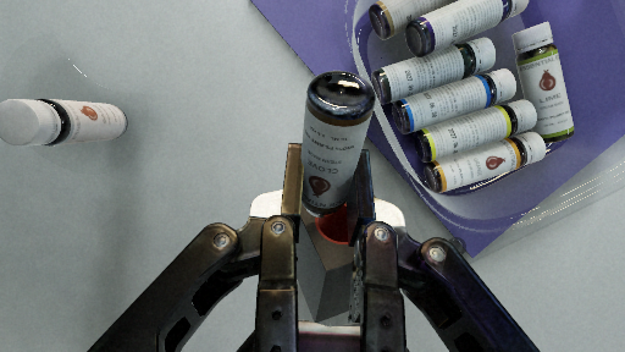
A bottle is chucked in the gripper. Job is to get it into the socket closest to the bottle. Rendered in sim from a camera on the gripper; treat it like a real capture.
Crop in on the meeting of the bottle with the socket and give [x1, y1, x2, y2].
[220, 40, 470, 290]
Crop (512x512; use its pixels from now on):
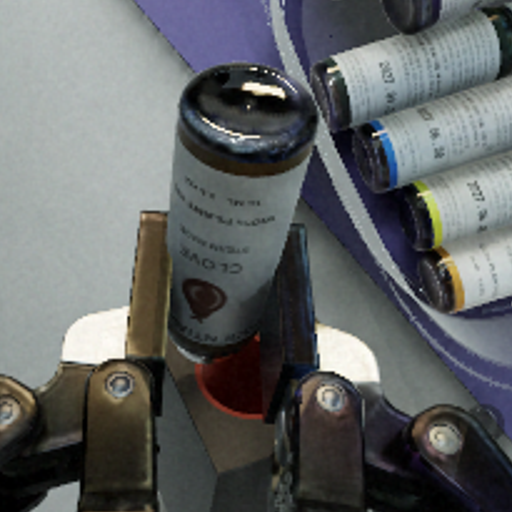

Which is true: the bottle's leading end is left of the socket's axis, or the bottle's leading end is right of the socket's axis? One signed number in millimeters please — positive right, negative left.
-11.9

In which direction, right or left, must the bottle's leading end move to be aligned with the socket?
Right

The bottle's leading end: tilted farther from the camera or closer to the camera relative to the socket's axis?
Farther

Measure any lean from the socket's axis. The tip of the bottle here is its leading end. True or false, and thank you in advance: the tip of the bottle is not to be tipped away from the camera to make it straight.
True

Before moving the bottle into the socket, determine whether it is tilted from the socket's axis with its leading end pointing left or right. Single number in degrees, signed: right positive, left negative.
-1

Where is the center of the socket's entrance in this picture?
(248, 374)

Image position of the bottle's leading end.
(206, 335)

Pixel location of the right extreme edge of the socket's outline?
(295, 383)

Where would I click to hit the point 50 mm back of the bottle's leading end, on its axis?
(234, 187)

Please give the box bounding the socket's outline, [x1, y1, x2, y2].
[200, 337, 295, 414]

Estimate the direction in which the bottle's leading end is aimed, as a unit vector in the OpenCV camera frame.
[-0.08, 0.61, 0.78]

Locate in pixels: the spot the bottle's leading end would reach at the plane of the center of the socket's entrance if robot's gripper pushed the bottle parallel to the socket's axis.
(201, 371)
